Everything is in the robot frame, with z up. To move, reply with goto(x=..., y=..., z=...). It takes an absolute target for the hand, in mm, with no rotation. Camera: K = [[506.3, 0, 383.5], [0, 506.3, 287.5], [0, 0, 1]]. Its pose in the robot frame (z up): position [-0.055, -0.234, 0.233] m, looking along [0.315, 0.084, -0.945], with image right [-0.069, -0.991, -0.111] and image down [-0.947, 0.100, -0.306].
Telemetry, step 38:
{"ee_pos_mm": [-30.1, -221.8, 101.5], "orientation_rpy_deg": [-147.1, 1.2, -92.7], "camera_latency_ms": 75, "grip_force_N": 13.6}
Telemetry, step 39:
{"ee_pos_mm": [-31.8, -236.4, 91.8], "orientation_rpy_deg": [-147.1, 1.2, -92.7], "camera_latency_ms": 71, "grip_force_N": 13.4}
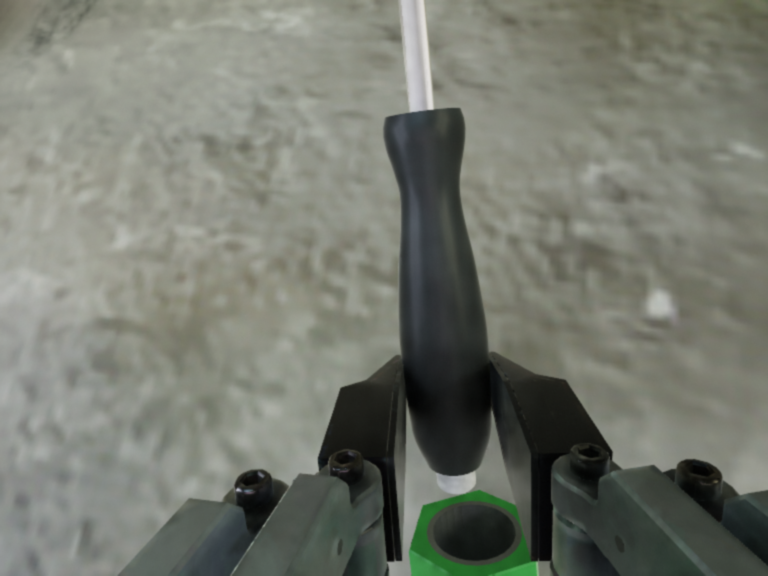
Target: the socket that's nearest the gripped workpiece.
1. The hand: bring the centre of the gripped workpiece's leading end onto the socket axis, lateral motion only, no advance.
goto(x=-32.0, y=-239.7, z=92.2)
